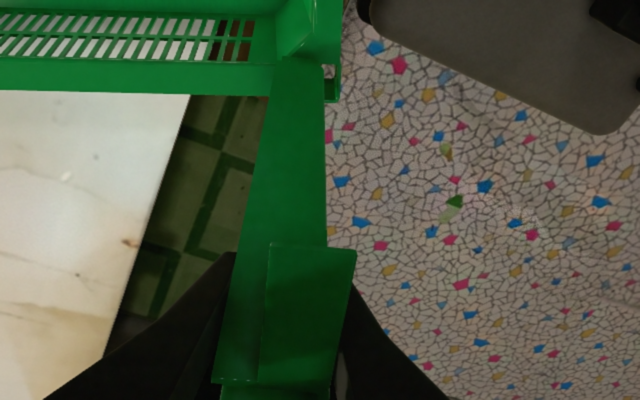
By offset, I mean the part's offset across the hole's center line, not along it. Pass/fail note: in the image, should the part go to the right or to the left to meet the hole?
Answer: To the right
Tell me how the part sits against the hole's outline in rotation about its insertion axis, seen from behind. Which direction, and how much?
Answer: Clockwise, 5 degrees
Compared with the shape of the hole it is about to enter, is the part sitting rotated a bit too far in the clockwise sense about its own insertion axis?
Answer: Yes
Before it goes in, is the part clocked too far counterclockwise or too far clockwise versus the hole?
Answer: clockwise
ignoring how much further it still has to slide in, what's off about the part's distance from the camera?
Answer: it's too close
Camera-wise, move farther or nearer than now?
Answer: Farther
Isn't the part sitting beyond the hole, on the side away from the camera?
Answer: No
